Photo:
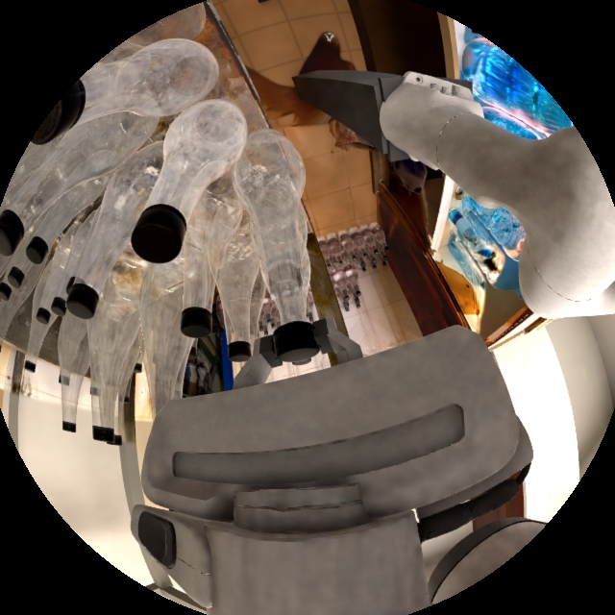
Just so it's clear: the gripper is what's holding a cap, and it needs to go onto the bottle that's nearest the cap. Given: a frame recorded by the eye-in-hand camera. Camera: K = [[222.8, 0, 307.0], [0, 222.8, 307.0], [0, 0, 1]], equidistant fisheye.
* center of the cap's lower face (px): [294, 331]
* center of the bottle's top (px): [286, 288]
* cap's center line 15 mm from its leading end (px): [297, 351]
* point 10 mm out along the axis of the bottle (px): [288, 300]
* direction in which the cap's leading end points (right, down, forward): [-0.19, -0.85, 0.50]
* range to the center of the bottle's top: 15.8 cm
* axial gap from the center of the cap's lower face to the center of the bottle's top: 28.3 mm
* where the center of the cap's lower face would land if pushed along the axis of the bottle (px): [288, 297]
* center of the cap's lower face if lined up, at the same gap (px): [292, 324]

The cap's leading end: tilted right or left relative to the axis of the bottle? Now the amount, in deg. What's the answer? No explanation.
0 degrees

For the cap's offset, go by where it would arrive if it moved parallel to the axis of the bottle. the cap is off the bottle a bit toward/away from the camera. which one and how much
away, 11.9 mm

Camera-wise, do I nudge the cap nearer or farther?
nearer

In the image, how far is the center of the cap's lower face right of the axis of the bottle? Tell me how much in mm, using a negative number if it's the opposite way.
0.0
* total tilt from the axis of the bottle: 0 degrees
